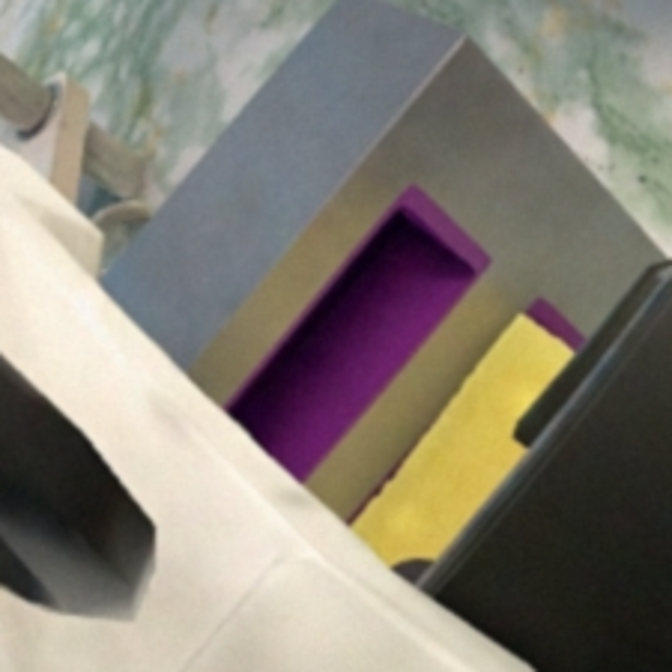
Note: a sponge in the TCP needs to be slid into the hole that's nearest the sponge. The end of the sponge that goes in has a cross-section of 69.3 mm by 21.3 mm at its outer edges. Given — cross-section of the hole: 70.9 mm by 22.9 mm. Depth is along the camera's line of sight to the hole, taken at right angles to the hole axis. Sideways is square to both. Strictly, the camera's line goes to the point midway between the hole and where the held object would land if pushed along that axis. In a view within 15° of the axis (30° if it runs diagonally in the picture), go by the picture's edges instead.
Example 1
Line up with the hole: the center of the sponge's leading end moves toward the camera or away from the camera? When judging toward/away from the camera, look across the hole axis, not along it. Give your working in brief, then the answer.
Leading end at (444, 467), hole at (447, 470)
Gap along the axis ≈ 0.7 mm
Pushed straight in, it lands at (443, 465)
Its miss has a component of 7.1 px toward the camera
Scale that way ≈ 3.27 px/mm
Offset = 7.1 / 3.27 = 2.2 mm
So: Away
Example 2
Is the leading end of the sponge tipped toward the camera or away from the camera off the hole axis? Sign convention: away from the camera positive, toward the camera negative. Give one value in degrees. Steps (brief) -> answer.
If it were straight, the sponge would be seen about 48° from end-on
It's seen about 46° from end-on
Its rear end leans 48 - 46 = 2° toward the camera, so its leading end points away from the camera
So: 2
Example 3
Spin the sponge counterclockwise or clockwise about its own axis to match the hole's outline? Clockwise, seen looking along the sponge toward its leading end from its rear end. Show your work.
Across its leading end, its midline runs from (342, 587) to (550, 333)
Matched to the hole, that would run from (336, 585) to (555, 337)
So it's rolled about 3° counterclockwise
So: Clockwise
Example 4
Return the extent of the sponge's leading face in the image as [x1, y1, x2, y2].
[304, 310, 580, 600]
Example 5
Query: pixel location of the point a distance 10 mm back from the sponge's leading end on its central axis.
(468, 495)
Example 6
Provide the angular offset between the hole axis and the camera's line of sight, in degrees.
49
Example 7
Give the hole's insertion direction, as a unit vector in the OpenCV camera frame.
[-0.47, -0.28, 0.83]
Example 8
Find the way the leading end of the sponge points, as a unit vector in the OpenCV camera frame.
[-0.44, -0.26, 0.86]
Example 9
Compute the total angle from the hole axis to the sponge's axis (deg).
3
